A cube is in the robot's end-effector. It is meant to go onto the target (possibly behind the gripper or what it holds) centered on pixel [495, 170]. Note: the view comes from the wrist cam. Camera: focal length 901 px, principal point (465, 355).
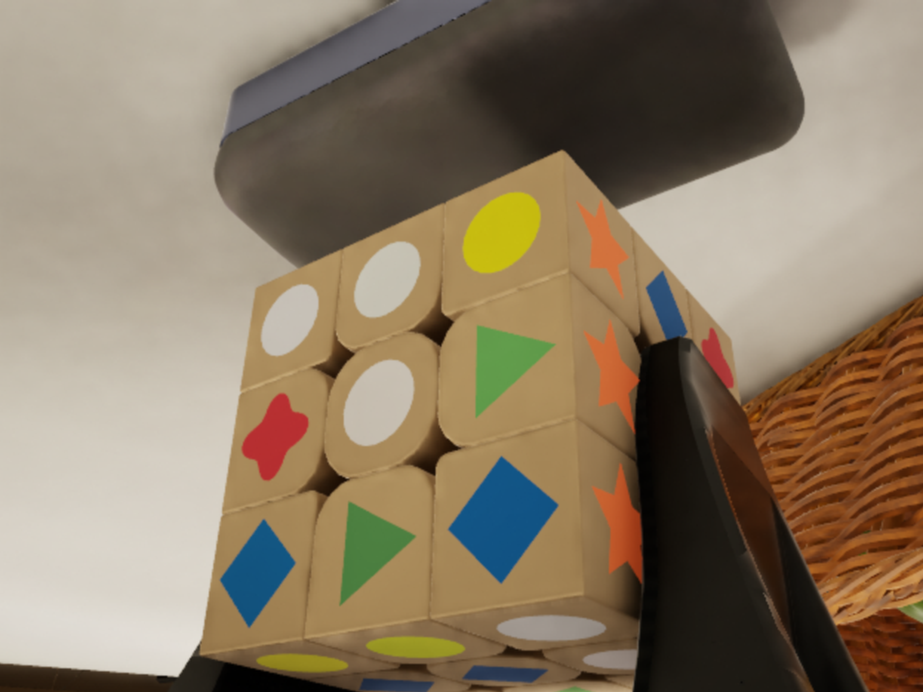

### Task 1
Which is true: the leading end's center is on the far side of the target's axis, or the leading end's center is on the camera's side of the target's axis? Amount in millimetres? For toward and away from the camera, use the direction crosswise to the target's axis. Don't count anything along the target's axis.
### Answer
13.0 mm to the camera's side

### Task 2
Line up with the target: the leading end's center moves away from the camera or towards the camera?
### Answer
away

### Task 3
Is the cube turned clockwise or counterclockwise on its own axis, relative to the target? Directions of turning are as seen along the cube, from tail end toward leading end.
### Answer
counterclockwise

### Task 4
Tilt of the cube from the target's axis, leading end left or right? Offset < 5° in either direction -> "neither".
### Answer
neither

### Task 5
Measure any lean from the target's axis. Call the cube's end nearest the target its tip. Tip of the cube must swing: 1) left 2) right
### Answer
1

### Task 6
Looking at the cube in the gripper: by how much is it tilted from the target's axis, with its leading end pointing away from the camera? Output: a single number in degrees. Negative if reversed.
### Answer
-2

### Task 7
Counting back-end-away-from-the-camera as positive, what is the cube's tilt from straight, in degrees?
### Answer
2 degrees
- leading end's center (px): (501, 312)
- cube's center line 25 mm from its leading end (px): (501, 455)
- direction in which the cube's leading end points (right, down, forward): [0.02, -0.87, 0.49]
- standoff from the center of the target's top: 43.5 mm
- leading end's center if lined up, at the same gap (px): (505, 355)
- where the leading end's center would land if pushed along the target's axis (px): (491, 121)
